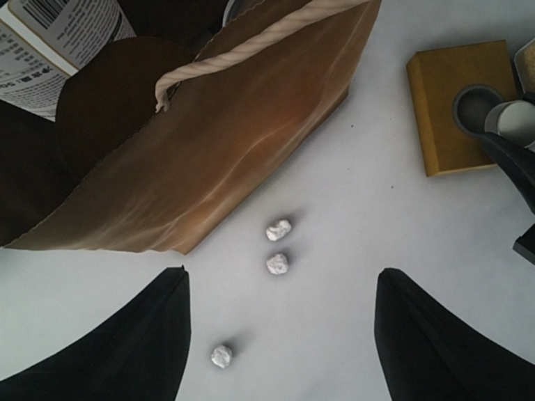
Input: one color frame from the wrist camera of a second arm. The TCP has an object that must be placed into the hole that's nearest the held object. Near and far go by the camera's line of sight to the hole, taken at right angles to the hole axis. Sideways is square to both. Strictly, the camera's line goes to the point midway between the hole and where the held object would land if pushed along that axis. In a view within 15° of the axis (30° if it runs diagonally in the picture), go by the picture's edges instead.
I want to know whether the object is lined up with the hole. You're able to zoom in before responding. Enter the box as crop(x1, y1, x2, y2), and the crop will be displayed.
crop(375, 60, 535, 220)
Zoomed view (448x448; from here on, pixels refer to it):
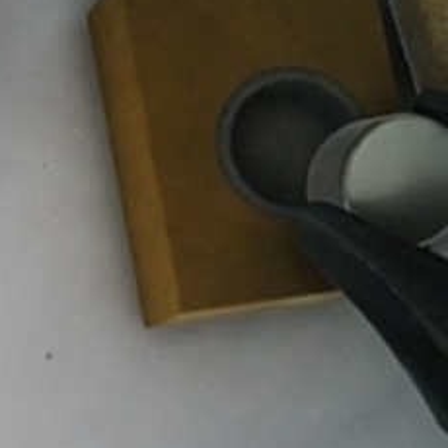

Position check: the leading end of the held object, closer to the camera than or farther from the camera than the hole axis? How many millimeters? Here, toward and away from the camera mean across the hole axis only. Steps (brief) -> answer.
Leading end at (368, 187), hole at (294, 143)
Gap along the axis ≈ 6.9 mm
Pushed straight in, it lands at (356, 193)
Its miss has a component of 26.1 px farther from the camera
Scale that way ≈ 3.2 px/mm
Offset = 26.1 / 3.2 = 8.2 mm
=> farther, 8.2 mm

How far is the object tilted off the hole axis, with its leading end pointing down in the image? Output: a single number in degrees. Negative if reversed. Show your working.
Leading end at (368, 187)
10 mm back along its center line: (391, 184)
If it were straight, that would be at (387, 177)
The difference has a component of 7.1 px down in the image
At about 3.49 px/mm, that's 7.1 / 3.49 = 2.0 mm
Its back end leans asin(2.0 / 10) = 12° that way, so its leading end points up in the image
=> -12
